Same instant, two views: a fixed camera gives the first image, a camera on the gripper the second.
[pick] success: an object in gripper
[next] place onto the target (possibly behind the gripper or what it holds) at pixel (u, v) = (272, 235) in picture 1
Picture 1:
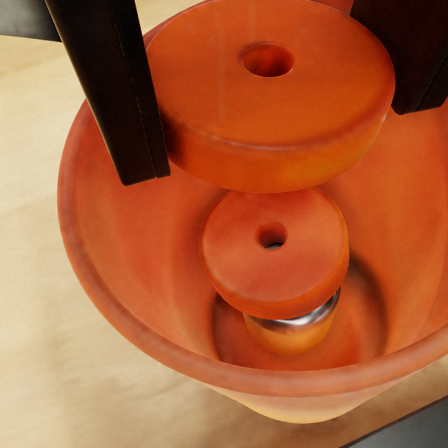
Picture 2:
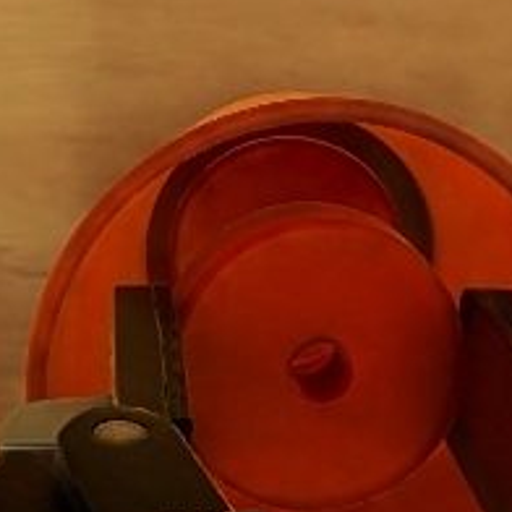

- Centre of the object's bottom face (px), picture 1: (262, 109)
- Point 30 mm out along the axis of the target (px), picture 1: (263, 161)
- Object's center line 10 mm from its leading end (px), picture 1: (264, 55)
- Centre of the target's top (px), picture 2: (287, 253)
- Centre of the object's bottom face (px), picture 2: (305, 346)
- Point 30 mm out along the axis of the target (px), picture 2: (295, 309)
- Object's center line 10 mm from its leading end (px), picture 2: (320, 367)
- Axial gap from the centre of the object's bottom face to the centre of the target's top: 44 mm
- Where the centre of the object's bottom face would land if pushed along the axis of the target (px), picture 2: (291, 256)
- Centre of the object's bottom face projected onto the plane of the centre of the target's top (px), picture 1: (275, 235)
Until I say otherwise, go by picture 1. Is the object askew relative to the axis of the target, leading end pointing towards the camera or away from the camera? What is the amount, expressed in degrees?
Towards, 6.1°
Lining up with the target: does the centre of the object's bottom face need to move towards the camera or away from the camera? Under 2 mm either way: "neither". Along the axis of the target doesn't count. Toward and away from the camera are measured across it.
neither
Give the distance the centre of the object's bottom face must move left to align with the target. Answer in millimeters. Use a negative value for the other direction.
1
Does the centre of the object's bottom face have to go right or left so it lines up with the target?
Left
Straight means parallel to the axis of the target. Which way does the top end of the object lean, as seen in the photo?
Right
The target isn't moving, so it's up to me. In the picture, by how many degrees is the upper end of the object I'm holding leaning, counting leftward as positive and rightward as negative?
-5.7°
